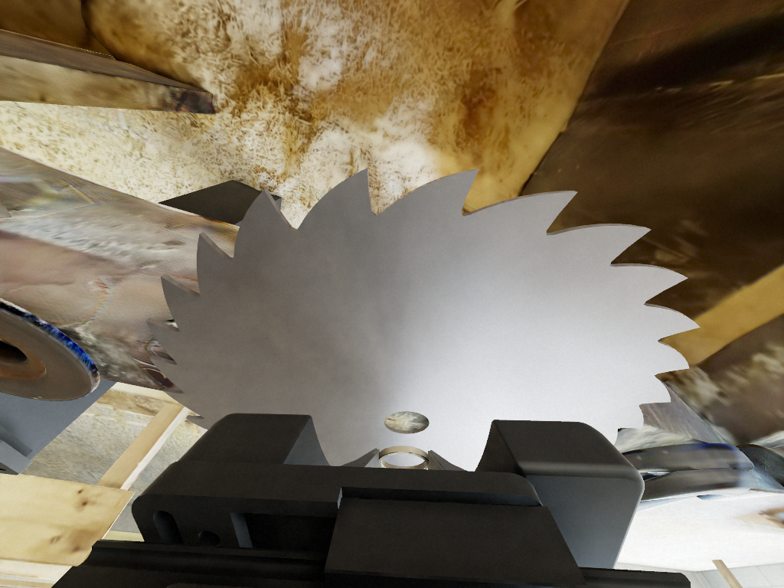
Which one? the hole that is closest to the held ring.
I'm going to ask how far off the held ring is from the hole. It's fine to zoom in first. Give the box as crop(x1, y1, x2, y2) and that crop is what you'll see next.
crop(350, 390, 450, 490)
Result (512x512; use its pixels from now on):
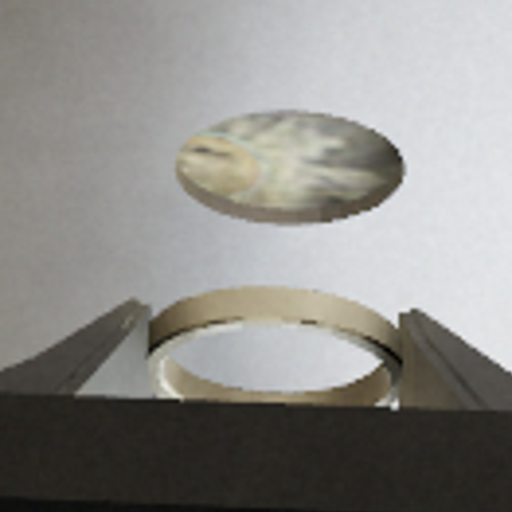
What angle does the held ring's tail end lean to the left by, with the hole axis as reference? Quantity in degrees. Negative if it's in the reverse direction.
1
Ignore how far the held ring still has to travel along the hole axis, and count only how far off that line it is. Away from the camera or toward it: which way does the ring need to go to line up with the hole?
away
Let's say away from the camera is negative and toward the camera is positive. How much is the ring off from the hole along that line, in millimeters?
+4 mm
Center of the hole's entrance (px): (289, 171)
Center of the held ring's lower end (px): (274, 345)
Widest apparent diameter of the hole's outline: 231 px
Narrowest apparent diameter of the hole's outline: 115 px
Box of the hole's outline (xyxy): [174, 110, 405, 225]
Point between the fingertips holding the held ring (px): (268, 339)
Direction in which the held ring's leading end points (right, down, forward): [0.04, -0.56, 0.83]
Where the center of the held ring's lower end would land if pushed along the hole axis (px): (271, 157)
